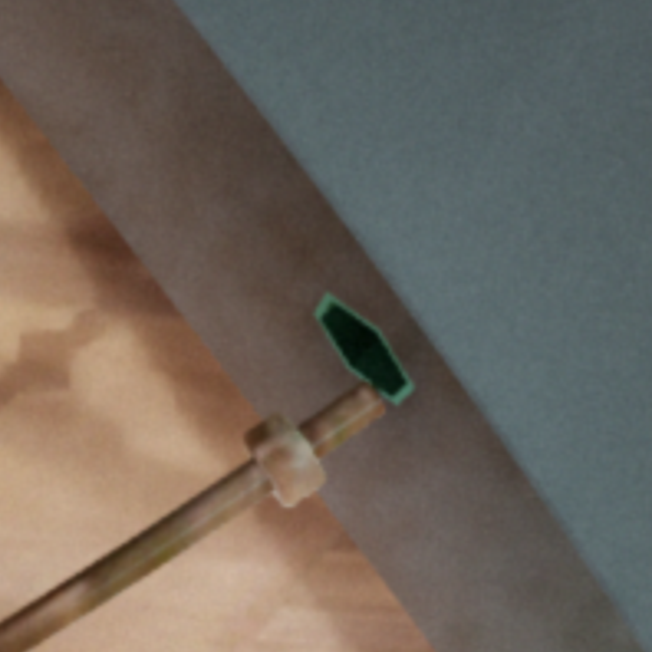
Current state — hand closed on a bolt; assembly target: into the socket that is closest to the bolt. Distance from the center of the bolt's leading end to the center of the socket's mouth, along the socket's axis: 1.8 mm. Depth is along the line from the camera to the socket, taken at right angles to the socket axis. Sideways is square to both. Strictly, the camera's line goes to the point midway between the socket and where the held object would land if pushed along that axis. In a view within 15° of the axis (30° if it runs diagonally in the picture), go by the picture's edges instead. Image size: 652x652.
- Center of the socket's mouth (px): (362, 349)
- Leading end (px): (373, 396)
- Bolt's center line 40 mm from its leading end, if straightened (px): (95, 634)
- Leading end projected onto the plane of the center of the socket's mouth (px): (385, 385)
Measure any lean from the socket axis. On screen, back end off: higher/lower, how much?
Higher, 6.4°
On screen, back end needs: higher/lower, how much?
Lower, 6.4°
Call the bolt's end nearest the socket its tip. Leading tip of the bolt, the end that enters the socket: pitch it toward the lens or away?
Away
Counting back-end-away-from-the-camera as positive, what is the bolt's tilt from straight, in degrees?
5.6 degrees
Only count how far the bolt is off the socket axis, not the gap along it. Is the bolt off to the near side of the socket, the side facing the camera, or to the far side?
far
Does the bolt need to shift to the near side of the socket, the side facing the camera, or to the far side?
near
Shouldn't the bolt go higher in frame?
Yes
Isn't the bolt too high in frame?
No
